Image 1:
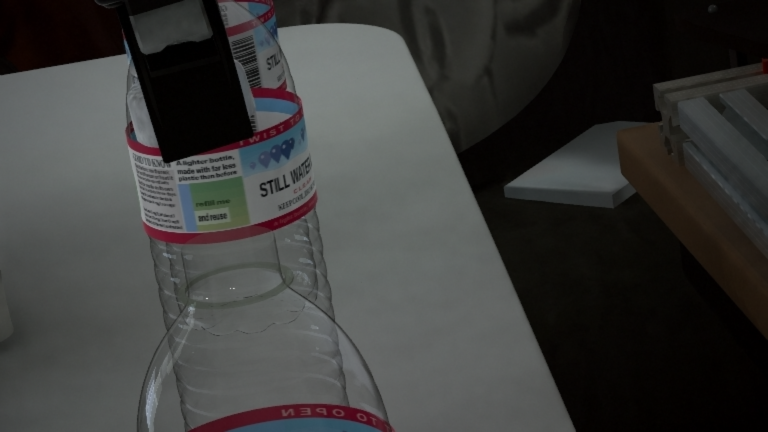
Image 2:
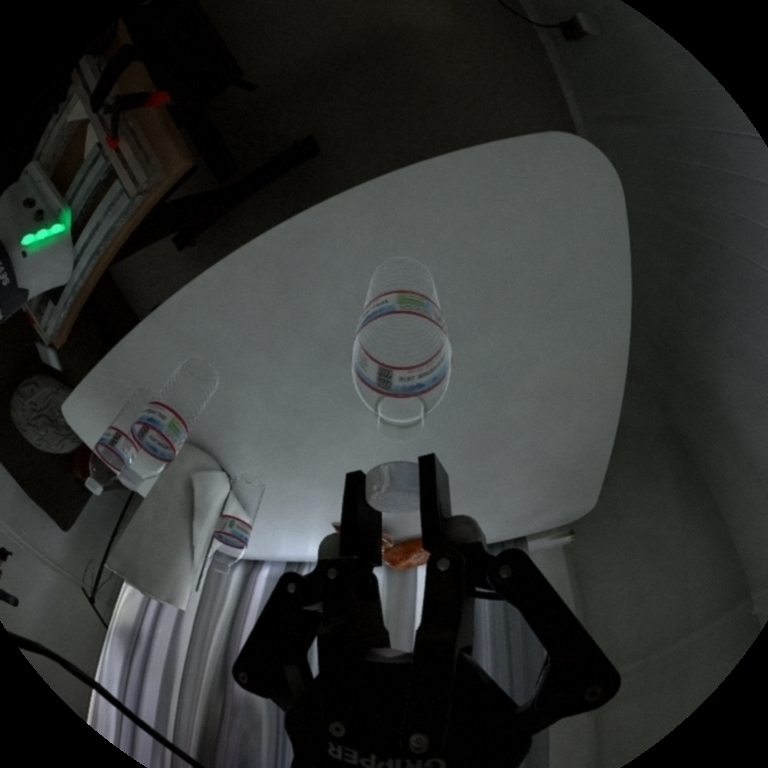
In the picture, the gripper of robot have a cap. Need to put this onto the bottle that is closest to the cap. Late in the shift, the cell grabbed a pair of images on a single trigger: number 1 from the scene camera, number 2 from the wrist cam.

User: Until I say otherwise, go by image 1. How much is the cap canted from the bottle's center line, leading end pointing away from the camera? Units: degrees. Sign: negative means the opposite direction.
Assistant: 0

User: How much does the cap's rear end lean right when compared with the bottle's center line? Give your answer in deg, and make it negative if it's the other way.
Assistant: -6

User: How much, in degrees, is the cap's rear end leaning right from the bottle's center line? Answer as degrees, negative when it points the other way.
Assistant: -6

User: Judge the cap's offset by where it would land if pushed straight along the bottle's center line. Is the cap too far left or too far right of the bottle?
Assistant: left

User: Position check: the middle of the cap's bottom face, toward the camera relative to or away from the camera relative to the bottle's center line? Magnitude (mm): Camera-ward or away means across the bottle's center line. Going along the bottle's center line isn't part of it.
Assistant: Away, 1.1 mm

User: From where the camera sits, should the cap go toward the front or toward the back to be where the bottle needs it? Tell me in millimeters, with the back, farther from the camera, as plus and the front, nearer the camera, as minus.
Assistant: -1.1 mm
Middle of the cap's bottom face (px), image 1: (196, 124)
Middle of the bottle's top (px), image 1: (227, 242)
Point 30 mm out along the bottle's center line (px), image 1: (205, 122)
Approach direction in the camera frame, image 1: [0.15, 0.93, 0.33]
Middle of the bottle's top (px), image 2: (400, 425)
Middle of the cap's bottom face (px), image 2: (399, 477)
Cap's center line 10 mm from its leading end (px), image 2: (399, 498)
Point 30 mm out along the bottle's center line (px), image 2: (399, 475)
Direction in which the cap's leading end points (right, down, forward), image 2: [0.01, -0.69, 0.72]
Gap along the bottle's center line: 29.6 mm
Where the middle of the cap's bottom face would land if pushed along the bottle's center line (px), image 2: (400, 428)
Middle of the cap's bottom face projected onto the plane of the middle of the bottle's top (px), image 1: (218, 243)
